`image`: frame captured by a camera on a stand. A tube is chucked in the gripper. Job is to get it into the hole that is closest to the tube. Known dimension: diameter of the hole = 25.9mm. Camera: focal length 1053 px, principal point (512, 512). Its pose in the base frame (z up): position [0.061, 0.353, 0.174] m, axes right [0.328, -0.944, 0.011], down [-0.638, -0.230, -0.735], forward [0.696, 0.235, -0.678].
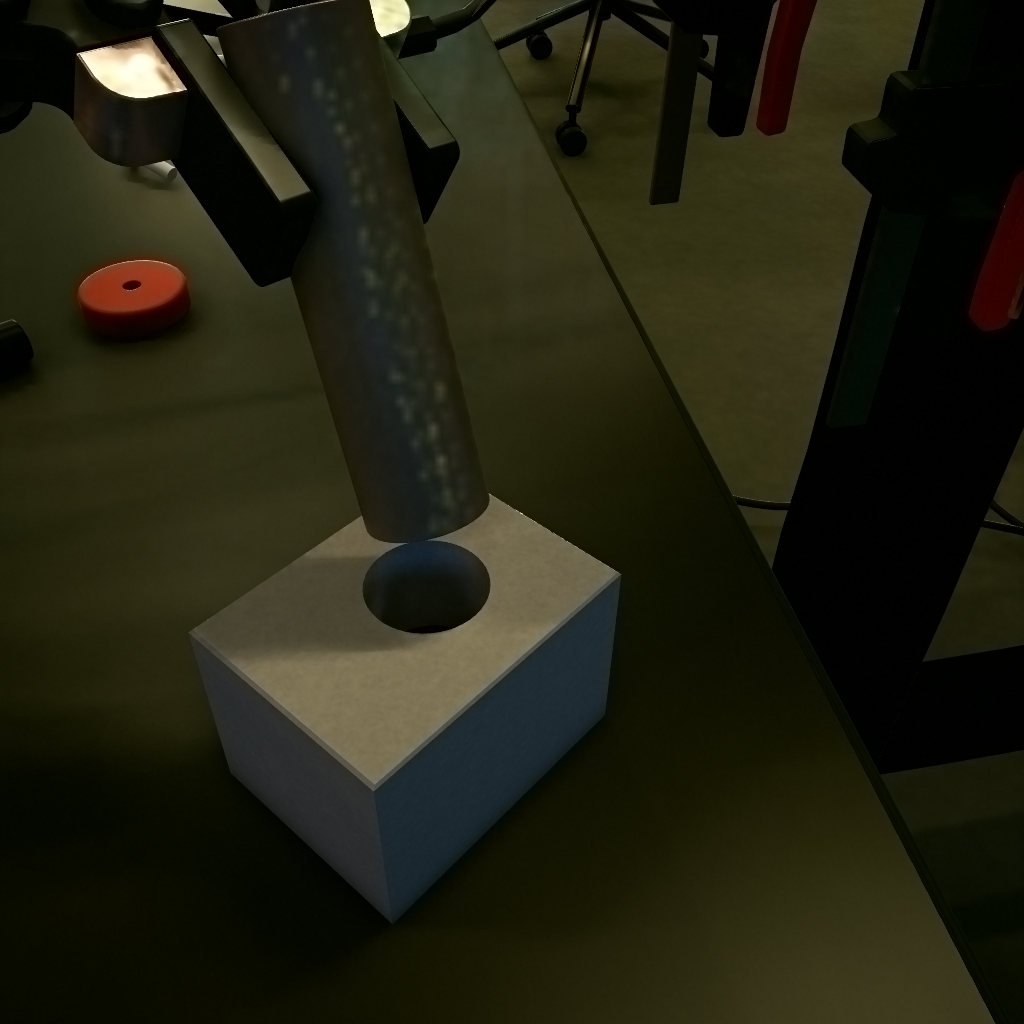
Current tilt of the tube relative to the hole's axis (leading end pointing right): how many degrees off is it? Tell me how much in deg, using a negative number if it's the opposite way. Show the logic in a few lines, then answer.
Leading end at (428, 512)
50 mm back along its center line: (358, 256)
If it were straight, that would be at (414, 283)
The difference has a component of 56.0 px left
At about 6.05 px/mm, that's 56.0 / 6.05 = 9.3 mm
Its upper end leans asin(9.3 / 50) = 11° that way, so its leading end points right
So: 11
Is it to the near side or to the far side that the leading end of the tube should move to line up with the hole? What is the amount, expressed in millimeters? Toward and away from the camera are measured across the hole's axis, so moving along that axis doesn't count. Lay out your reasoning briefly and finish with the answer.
Leading end at (428, 512), hole at (426, 584)
Gap along the axis ≈ 18.5 mm
Pushed straight in, it lands at (432, 579)
Its miss has a component of 5.3 px to the far side
Scale that way ≈ 3.56 px/mm
Offset = 5.3 / 3.56 = 1.5 mm
So: 1.5 mm to the near side
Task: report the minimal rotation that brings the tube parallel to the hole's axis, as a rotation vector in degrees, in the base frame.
[18, -12, 0]
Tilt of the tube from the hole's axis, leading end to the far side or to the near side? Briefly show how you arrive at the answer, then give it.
If it were straight, the tube would be seen about 47° from end-on
It's seen about 66° from end-on
Its upper end leans 66 - 47 = 19° to the far side, so its leading end points to the near side
So: Near side
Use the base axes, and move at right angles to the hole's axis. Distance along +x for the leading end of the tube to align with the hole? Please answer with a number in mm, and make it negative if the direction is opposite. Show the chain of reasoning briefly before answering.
Move right ≈ -1.2 mm, along [0.42, -0.91, 0.00]
Move to the far side ≈ -1.5 mm, along [0.91, 0.42, 0.00]
x: -1.2 × 0.42 + -1.5 × 0.91 = -1.9 mm
So: -1.9
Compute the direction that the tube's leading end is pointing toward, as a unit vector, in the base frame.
[-0.21, -0.30, -0.93]
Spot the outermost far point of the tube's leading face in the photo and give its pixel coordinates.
(430, 487)
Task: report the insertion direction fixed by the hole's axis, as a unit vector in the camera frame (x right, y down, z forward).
[-0.01, 0.73, 0.68]
